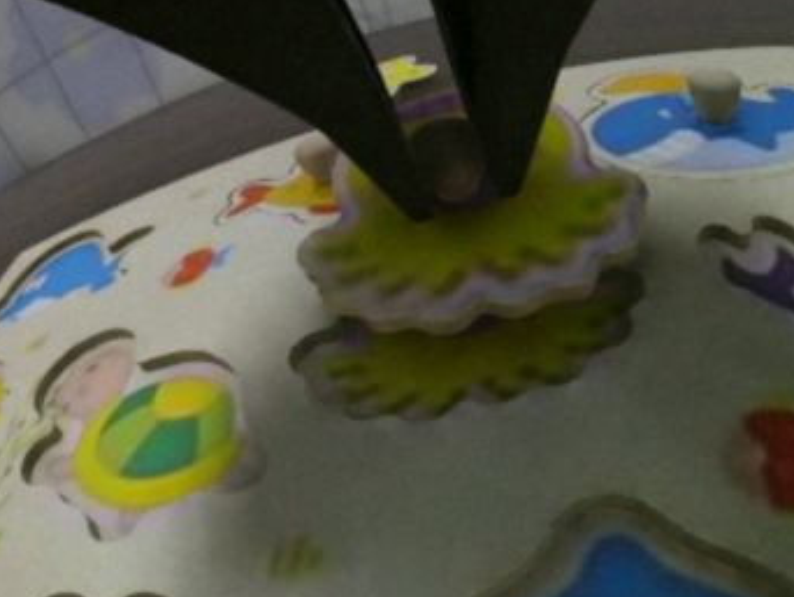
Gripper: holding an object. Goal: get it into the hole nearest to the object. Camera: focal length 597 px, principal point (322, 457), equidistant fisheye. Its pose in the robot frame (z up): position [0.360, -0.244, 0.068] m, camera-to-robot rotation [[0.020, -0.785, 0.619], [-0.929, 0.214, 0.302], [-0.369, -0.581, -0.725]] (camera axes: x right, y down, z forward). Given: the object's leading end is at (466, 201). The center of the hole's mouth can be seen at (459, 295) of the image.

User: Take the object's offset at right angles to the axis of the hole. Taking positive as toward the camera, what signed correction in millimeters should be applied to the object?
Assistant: +10.6 mm
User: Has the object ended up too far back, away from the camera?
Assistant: Yes
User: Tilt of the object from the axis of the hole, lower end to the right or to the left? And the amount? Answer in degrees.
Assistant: 0°
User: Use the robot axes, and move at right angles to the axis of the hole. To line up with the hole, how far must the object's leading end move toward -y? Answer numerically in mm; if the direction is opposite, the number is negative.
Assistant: -5.7
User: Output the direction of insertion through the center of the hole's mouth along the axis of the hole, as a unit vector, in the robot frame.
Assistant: [0.00, 0.00, -1.00]
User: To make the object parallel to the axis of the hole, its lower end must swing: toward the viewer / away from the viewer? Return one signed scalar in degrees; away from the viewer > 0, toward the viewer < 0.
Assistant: -15
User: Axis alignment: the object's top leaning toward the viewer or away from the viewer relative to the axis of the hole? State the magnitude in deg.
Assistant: 15° toward
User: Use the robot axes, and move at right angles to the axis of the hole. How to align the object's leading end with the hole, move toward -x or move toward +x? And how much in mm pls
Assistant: 10.6 mm -x
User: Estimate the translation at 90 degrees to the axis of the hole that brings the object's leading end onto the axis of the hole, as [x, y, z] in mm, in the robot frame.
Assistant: [-10.6, 5.7, 0.0]
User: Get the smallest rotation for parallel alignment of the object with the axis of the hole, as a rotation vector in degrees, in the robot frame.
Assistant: [0, 15, 0]
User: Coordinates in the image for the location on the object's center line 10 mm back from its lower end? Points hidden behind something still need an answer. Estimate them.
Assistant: (455, 158)
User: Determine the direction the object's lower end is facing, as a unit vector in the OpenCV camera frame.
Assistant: [0.36, 0.36, 0.86]
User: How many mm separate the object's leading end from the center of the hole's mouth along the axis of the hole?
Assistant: 11.3 mm
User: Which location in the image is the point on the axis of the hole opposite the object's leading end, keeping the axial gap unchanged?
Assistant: (443, 241)
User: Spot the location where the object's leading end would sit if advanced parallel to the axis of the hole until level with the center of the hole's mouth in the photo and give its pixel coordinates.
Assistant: (480, 253)
